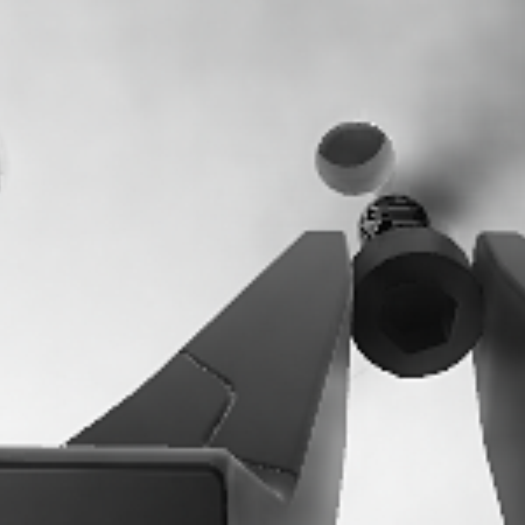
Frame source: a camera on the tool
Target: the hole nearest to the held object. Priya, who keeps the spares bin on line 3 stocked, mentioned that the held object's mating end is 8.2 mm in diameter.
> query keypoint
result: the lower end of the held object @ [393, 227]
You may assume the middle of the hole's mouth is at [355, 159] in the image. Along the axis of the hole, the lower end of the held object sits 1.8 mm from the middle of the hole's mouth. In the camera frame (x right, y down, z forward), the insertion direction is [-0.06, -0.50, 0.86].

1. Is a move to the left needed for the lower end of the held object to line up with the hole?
yes
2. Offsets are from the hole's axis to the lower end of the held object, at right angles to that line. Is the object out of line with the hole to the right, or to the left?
right
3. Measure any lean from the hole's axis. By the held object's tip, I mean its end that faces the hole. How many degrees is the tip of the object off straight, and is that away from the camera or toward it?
7°, away from the camera
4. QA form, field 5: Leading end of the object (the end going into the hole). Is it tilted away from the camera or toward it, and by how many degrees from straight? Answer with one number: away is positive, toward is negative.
7°
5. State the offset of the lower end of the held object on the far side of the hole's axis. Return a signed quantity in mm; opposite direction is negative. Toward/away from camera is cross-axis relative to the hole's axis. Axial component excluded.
9
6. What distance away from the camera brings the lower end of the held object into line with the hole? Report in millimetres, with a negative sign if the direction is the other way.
-9
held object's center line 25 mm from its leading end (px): [414, 305]
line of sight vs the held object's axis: 18°
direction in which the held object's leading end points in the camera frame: [-0.02, -0.41, 0.91]
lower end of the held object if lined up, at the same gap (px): [357, 164]
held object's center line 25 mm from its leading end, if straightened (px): [424, 331]
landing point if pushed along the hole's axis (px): [391, 221]
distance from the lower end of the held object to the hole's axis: 9 mm
